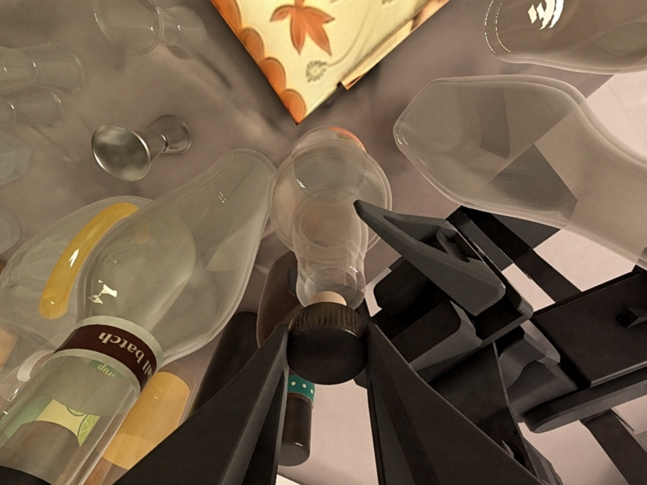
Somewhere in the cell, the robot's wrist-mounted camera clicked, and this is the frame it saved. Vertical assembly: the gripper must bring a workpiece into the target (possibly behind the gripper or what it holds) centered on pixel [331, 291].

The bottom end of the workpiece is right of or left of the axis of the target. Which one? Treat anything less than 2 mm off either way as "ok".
ok
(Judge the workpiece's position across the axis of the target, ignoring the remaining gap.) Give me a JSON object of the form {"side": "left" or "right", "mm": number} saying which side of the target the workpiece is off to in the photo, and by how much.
{"side": "left", "mm": 2}
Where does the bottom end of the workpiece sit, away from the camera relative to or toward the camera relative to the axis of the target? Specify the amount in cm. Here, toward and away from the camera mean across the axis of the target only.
0.2 cm away
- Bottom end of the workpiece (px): (327, 304)
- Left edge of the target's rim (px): (304, 291)
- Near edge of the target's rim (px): (330, 268)
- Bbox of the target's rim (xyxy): [304, 268, 357, 311]
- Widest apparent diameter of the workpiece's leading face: 38 px
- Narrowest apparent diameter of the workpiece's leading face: 29 px
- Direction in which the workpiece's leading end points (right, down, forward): [0.01, -0.46, 0.89]
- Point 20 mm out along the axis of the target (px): (331, 324)
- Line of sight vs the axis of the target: 37.3°
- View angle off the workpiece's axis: 39.2°
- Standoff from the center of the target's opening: 0.7 cm
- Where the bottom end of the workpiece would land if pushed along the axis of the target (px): (327, 294)
